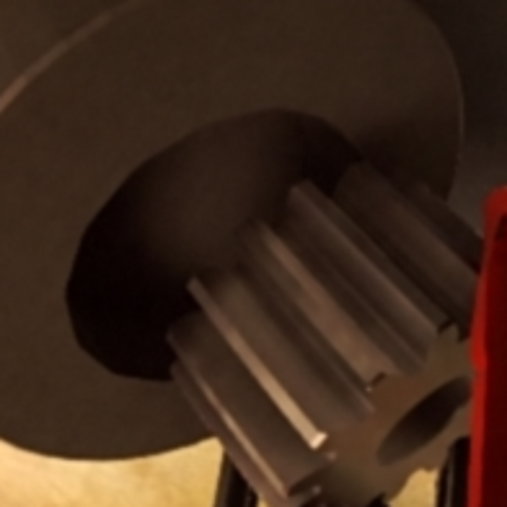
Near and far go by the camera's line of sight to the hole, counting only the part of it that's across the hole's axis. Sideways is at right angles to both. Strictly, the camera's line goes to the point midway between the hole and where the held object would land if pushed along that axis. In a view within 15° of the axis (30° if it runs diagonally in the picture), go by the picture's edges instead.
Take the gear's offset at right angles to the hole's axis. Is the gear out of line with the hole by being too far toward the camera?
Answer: No
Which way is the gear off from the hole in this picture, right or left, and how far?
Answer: Right, 5.0 mm
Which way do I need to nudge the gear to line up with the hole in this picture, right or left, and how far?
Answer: Left, 5.0 mm
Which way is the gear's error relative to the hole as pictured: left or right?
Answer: Right
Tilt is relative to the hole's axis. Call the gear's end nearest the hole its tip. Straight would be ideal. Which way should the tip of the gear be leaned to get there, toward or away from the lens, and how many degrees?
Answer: Away from the lens, 4°
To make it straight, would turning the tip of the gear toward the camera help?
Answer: No
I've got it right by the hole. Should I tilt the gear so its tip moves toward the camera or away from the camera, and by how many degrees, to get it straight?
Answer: Tip away from the camera, 4°
